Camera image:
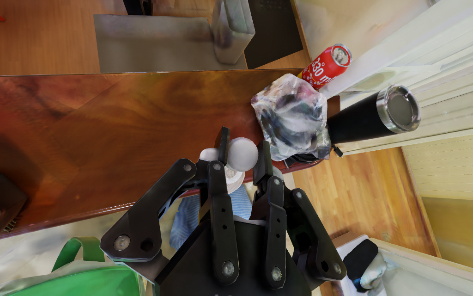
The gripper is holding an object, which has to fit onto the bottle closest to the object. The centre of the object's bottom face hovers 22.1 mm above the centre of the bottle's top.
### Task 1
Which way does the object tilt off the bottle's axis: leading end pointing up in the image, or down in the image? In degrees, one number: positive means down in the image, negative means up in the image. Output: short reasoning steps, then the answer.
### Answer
Leading end at (237, 155)
10 mm back along its center line: (240, 154)
If it were straight, that would be at (240, 153)
The difference has a component of 1.1 px down in the image
At about 1.15 px/mm, that's 1.1 / 1.15 = 1.0 mm
Its rear end leans asin(1.0 / 10) = 6° that way, so its leading end points up in the image
Answer: -6
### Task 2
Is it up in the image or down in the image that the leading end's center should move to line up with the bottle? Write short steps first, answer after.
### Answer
Leading end at (237, 155), bottle at (231, 168)
Gap along the axis ≈ 22.1 mm
Pushed straight on, it lands at (231, 157)
Its miss has a component of 9.6 px up in the image
Scale that way ≈ 0.97 px/mm
Offset = 9.6 / 0.97 = 9.9 mm
Answer: down
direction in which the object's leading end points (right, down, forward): [-0.29, 0.08, 0.95]
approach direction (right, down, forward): [-0.27, 0.18, 0.95]
